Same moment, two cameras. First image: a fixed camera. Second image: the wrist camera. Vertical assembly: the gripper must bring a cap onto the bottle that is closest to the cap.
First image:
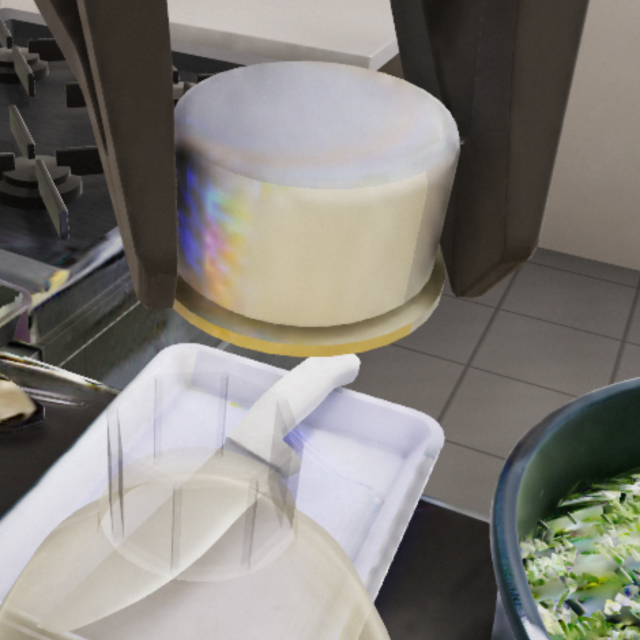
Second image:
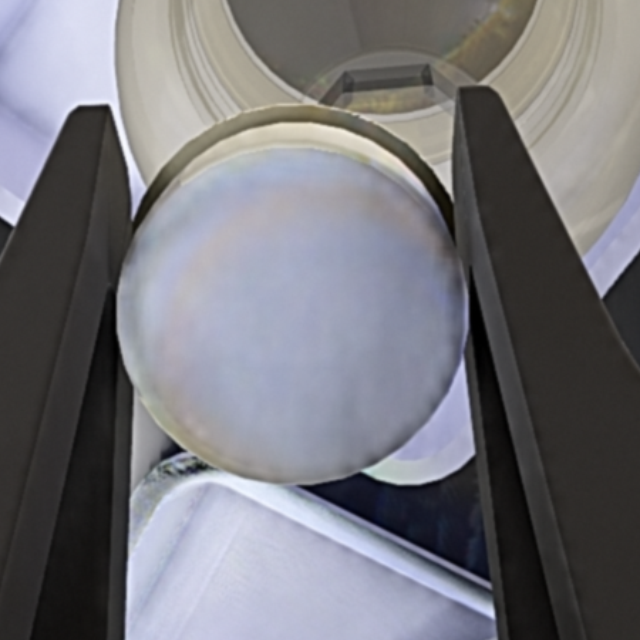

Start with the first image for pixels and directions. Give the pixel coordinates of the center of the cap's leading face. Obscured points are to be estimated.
(297, 266)

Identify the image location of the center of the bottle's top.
(203, 425)

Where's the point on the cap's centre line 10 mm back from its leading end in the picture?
(306, 187)

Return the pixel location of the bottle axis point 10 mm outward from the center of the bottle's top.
(207, 358)

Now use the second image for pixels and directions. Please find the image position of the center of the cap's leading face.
(297, 274)

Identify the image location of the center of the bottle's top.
(397, 196)

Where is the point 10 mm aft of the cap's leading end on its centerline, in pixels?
(294, 296)

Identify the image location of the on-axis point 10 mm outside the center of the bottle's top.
(398, 221)

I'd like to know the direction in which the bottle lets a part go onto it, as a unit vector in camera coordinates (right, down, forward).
[0.01, -0.18, 0.98]

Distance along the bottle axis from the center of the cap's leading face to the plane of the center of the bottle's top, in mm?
21 mm

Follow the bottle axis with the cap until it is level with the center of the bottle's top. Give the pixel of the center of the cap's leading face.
(307, 215)

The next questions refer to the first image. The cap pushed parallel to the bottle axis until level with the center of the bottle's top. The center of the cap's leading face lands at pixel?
(279, 415)

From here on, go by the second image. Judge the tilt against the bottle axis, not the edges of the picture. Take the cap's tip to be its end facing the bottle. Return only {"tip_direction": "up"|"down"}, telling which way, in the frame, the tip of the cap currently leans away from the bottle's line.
{"tip_direction": "down"}

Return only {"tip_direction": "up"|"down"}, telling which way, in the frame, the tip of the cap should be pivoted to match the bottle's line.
{"tip_direction": "up"}

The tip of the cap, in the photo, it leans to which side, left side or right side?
left

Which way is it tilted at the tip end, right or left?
left

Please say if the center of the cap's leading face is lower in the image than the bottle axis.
yes

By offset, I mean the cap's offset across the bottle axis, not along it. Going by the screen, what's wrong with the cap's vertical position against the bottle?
It's low

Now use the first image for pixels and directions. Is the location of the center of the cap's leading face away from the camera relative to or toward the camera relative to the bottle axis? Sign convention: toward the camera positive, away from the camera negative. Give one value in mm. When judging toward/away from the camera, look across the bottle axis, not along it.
-3

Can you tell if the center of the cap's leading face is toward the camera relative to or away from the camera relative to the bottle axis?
away
